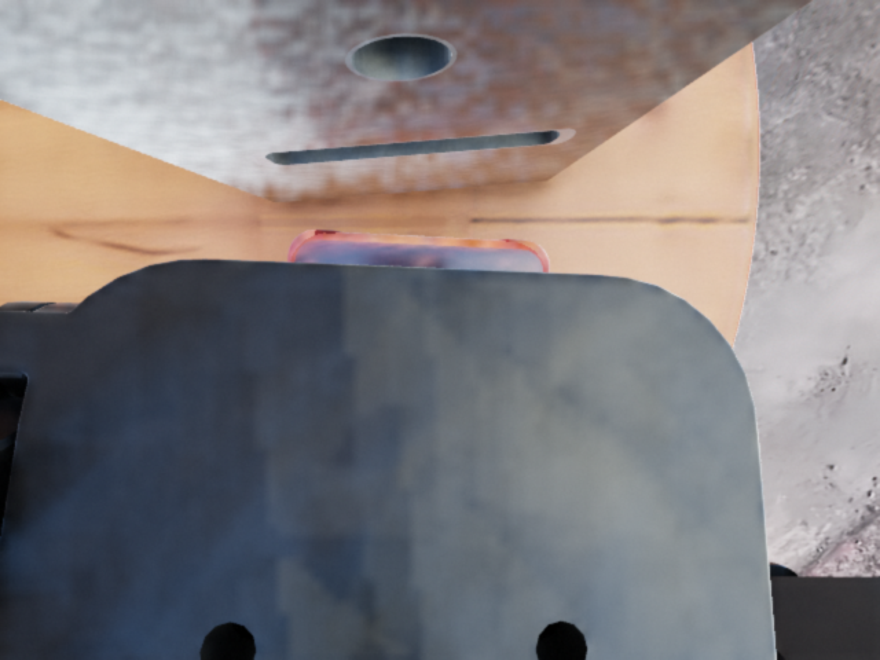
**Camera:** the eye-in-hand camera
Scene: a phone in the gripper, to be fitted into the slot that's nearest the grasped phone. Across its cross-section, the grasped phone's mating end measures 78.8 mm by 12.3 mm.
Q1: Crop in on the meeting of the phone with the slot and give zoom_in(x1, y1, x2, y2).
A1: zoom_in(150, 0, 650, 500)
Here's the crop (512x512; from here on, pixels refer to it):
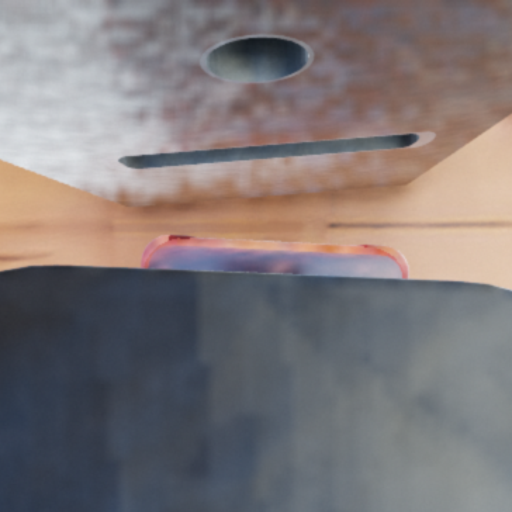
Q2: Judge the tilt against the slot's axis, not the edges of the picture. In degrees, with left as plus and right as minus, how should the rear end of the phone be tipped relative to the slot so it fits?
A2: -7°
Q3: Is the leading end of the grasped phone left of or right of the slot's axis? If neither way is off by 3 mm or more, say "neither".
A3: neither
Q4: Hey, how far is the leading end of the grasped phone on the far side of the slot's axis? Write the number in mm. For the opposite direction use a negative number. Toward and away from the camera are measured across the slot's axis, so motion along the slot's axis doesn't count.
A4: 5.0
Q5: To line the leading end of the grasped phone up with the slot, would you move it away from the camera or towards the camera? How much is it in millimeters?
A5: 5.0 mm towards
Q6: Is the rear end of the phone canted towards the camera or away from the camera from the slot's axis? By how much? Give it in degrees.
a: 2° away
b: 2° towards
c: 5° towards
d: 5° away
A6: b
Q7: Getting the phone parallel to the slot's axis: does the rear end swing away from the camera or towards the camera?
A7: Away
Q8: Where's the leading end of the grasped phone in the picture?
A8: (279, 240)
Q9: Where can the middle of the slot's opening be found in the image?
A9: (270, 152)
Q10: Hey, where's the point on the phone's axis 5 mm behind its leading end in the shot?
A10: (278, 257)
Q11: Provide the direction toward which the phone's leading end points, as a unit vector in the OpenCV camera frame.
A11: [0.05, -0.99, -0.11]
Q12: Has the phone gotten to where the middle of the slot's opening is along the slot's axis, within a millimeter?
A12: No
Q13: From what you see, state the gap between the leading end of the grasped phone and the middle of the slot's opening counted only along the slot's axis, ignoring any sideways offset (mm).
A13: 24.0
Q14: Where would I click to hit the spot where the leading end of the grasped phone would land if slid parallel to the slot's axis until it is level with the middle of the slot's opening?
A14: (271, 156)
